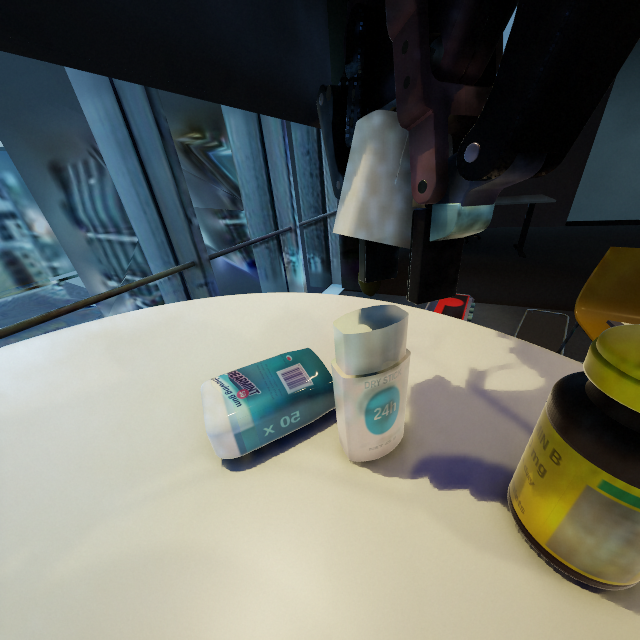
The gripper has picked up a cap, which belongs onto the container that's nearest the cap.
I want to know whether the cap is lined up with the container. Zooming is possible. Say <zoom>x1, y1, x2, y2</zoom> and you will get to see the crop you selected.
<zoom>190, 50, 520, 380</zoom>
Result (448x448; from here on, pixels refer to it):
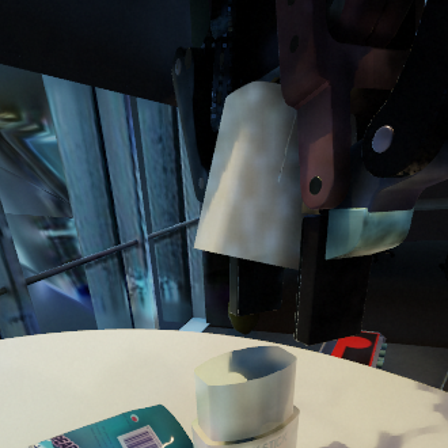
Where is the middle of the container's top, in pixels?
(245, 363)
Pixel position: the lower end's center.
(260, 262)
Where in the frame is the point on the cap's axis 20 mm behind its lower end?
(277, 198)
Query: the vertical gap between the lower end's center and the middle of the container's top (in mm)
38
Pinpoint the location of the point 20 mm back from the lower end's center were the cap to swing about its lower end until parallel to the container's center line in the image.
(261, 197)
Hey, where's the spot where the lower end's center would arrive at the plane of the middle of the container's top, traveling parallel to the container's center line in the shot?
(259, 360)
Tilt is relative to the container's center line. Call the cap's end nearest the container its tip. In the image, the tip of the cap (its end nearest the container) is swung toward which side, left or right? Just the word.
left
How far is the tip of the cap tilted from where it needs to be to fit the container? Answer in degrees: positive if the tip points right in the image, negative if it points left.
-15°
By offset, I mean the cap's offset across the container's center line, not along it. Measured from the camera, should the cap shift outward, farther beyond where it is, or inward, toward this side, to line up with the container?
Inward
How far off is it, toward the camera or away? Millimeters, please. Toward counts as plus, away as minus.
-2 mm
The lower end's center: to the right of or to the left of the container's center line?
Right
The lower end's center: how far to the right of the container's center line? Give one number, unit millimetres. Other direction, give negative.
+5
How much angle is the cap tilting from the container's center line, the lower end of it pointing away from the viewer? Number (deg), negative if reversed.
-12
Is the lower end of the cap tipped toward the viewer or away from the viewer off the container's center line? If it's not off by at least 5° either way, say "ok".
Toward
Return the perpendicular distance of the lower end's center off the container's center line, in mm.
6
